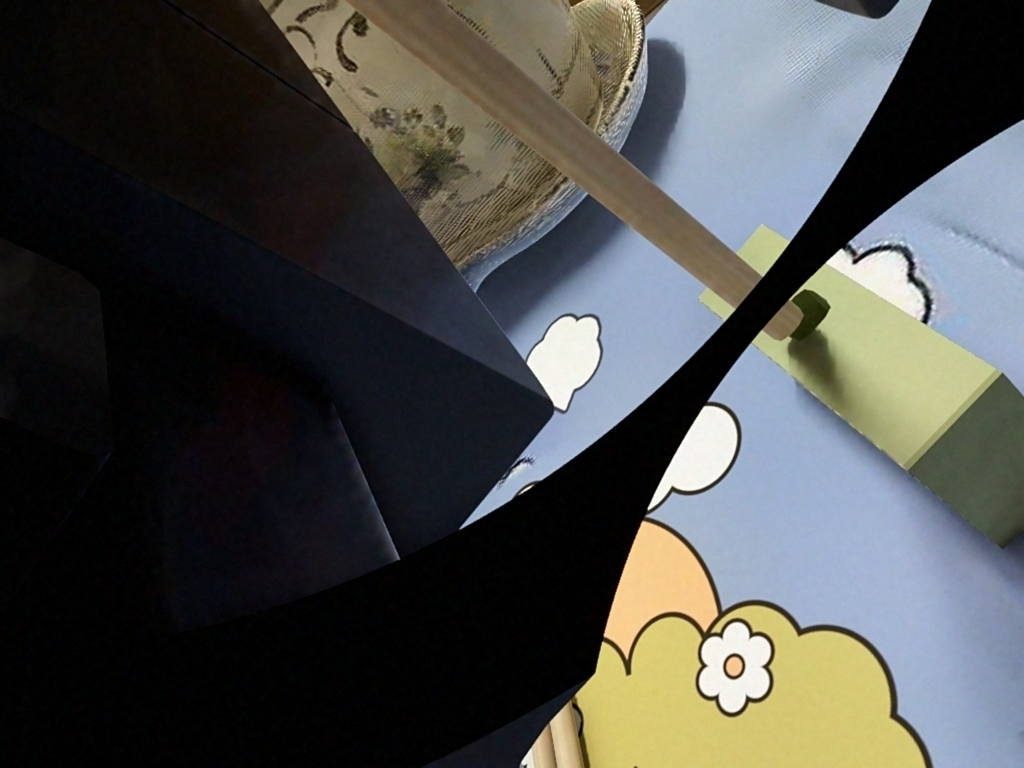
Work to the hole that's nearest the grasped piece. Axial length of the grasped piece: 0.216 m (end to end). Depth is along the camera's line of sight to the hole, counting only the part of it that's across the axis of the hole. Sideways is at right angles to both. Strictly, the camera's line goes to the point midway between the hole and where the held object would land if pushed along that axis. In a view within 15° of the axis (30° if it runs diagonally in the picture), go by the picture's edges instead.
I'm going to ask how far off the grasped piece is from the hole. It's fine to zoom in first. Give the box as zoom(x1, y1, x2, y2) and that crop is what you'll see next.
zoom(690, 230, 900, 440)
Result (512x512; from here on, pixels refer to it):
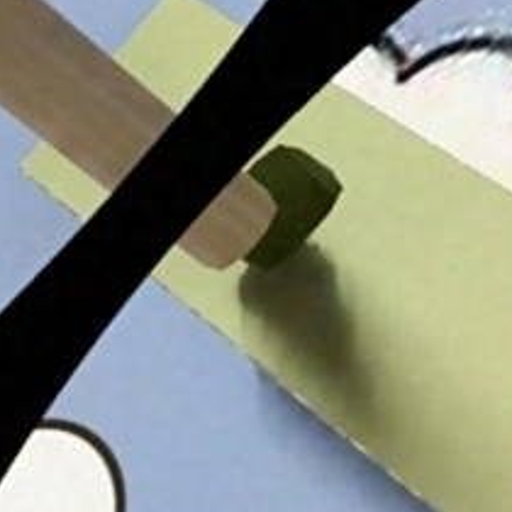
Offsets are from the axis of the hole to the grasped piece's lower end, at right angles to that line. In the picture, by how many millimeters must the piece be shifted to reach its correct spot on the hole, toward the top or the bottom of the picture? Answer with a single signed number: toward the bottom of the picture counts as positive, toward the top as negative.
-2.9 mm
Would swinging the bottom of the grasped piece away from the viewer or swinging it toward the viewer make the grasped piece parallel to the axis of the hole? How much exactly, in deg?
Toward, 5°
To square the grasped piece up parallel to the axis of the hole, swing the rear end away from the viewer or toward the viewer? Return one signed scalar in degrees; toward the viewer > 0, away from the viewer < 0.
-5
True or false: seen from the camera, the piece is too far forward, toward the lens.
True
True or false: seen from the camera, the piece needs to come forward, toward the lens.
False
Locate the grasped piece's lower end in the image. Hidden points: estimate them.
(230, 225)
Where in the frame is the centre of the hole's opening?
(274, 206)
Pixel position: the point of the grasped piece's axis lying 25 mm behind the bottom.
(26, 57)
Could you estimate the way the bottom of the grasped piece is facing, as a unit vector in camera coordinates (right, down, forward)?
[0.68, 0.36, 0.64]
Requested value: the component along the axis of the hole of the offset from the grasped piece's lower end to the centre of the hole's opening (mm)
5.8 mm
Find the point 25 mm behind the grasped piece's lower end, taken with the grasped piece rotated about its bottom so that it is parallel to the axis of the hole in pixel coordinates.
(13, 34)
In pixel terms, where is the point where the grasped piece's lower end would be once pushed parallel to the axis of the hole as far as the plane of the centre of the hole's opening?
(274, 264)
